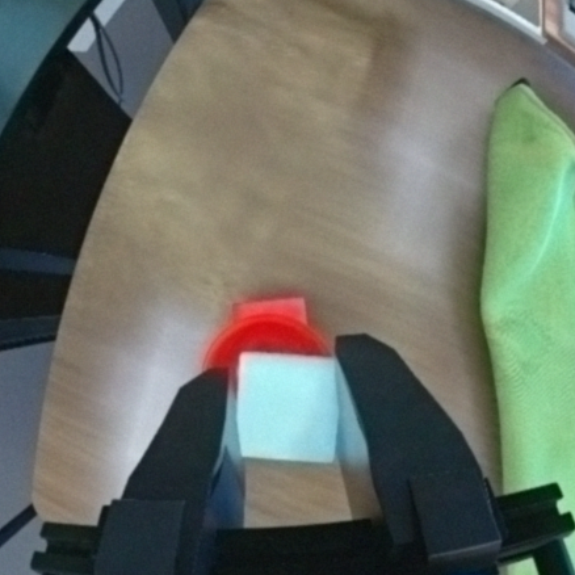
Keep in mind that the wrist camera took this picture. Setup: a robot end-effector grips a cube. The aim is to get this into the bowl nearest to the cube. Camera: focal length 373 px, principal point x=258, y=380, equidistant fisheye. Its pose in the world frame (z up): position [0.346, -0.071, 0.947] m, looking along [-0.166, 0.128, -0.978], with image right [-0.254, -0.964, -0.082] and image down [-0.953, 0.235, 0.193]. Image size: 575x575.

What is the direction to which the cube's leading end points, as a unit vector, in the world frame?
[-0.11, 0.03, -0.99]

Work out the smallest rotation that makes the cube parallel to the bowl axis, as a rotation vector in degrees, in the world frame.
[-2, -6, 0]

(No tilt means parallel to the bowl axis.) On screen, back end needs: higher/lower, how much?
Lower, 7°

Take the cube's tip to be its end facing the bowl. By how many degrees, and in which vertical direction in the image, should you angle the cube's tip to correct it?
7° up

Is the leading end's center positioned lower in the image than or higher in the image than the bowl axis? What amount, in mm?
1 mm higher

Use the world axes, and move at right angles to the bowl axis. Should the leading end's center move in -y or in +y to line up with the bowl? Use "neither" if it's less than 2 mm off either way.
+y

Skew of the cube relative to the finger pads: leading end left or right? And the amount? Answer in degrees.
0°

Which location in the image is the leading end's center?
x=288, y=396

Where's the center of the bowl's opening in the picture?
x=268, y=383

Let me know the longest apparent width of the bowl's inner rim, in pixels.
124

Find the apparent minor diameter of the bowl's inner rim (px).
120

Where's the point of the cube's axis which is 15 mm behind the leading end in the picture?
x=288, y=404

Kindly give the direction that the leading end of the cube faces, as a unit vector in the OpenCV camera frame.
[0.08, -0.08, 0.99]

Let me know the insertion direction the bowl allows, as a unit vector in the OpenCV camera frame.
[0.08, -0.19, 0.98]

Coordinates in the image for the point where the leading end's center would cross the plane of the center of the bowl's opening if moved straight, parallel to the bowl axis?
x=288, y=381

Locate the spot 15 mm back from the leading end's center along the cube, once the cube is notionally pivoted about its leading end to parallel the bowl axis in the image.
x=288, y=411
